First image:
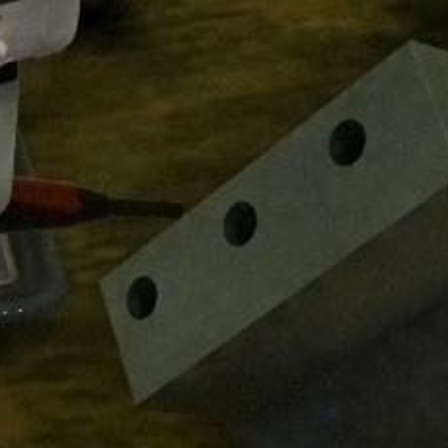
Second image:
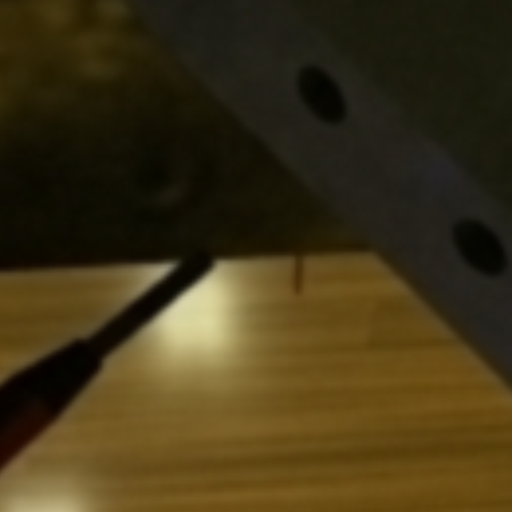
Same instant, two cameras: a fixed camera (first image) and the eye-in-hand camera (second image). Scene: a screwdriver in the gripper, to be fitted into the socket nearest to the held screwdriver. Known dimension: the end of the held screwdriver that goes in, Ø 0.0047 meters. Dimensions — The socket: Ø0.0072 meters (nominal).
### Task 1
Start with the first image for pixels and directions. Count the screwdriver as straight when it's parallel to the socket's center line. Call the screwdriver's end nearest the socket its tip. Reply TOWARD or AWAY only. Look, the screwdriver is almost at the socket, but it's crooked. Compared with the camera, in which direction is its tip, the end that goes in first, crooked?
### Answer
AWAY

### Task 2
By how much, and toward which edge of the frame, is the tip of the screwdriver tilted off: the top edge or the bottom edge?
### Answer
6° toward the top edge

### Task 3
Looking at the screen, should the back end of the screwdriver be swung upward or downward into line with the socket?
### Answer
upward

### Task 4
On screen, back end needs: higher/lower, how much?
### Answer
Higher, 6°

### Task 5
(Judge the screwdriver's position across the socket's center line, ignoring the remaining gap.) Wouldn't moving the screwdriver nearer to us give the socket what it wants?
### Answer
No

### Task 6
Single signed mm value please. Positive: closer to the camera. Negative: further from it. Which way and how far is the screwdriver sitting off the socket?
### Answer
6.8
